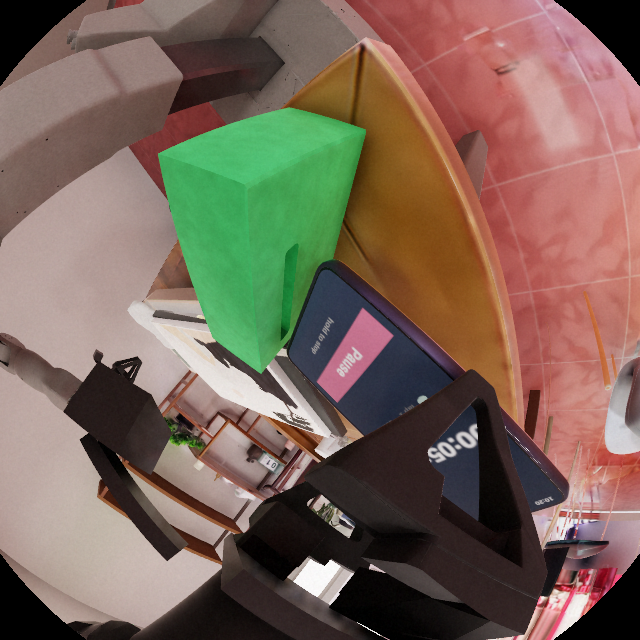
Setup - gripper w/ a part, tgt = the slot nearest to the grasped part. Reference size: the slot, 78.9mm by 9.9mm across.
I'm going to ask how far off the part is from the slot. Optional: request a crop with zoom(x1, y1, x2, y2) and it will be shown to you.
zoom(190, 180, 520, 510)
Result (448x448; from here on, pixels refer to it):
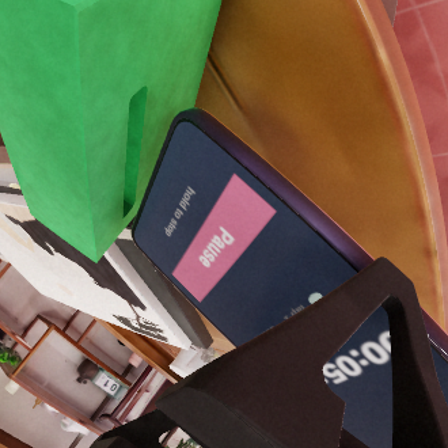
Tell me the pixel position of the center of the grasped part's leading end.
x=154, y=178
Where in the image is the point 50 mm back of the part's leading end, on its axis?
x=247, y=269
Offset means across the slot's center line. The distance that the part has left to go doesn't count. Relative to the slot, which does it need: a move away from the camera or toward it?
toward
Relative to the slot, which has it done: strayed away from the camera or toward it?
away
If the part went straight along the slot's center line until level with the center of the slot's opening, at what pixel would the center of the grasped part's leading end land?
x=133, y=166
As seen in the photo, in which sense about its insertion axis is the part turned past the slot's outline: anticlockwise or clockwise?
clockwise
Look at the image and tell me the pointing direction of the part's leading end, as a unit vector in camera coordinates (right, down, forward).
[-0.69, -0.66, 0.30]
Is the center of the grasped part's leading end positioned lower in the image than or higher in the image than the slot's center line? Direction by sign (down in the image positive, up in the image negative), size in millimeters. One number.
0
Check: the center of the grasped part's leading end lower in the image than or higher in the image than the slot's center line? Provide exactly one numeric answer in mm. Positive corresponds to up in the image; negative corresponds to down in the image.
0
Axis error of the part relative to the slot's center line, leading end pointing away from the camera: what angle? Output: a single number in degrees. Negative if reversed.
+8
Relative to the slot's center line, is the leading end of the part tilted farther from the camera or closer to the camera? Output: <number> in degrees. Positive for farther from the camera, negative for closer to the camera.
+8
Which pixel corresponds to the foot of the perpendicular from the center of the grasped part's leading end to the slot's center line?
x=153, y=177
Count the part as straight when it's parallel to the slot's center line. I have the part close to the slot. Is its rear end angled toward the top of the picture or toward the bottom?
Bottom
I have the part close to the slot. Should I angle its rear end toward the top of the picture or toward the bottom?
Top
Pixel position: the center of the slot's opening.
x=132, y=164
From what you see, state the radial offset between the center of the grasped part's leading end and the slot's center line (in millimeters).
3 mm
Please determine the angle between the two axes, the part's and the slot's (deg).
14°
